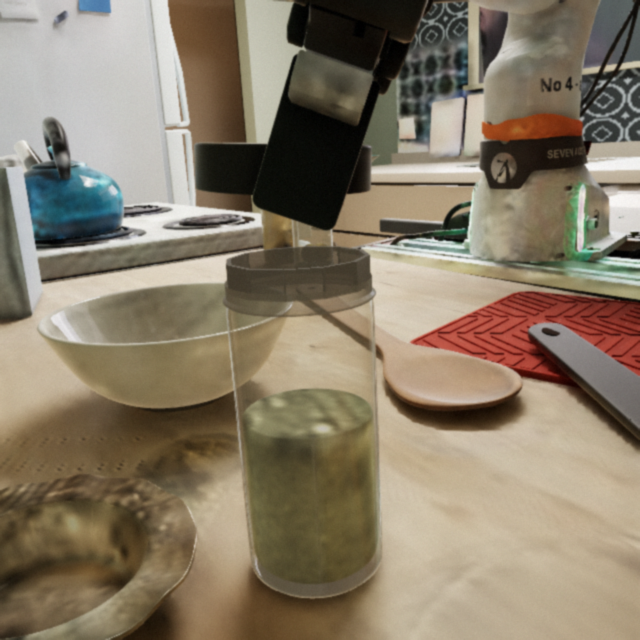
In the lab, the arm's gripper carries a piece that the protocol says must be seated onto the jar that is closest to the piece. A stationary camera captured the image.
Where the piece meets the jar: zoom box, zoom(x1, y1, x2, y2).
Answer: zoom(120, 130, 400, 410)
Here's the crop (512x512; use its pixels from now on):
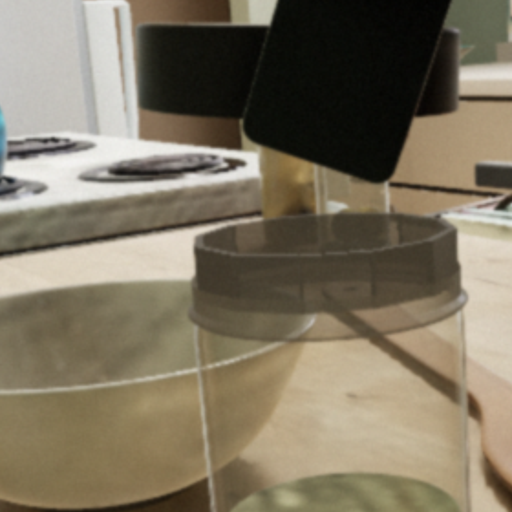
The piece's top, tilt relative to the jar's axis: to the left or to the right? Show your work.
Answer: Leading end at [299, 107]
10 mm back along its center line: [299, 42]
If it were straight, that would be at [295, 42]
The difference has a component of 4.4 px to the right
At about 6.38 px/mm, that's 4.4 / 6.38 = 0.7 mm
Its top leans asin(0.7 / 10) = 4° that way, so its leading end points to the left
Final answer: Right
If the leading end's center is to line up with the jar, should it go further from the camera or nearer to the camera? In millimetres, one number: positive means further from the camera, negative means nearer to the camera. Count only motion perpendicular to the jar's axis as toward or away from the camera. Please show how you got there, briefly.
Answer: Leading end at [299, 107], jar at [324, 230]
Gap along the axis ≈ 20.6 mm
Pushed straight on, it lands at [309, 235]
Its miss has a component of 3.8 px nearer to the camera
Scale that way ≈ 1.03 px/mm
Offset = 3.8 / 1.03 = 3.7 mm
Final answer: 3.7
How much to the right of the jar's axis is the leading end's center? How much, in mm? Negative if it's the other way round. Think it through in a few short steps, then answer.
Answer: Leading end at [299, 107], jar at [324, 230]
Gap along the axis ≈ 20.6 mm
Pushed straight on, it lands at [309, 235]
Its miss has a component of 15.3 px to the left
Scale that way ≈ 6.05 px/mm
Offset = 15.3 / 6.05 = 2.5 mm
Final answer: -2.5
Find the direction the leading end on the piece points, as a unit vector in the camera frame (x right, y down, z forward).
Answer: [-0.01, 0.96, 0.27]
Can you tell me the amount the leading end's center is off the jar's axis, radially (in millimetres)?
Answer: 4.5 mm
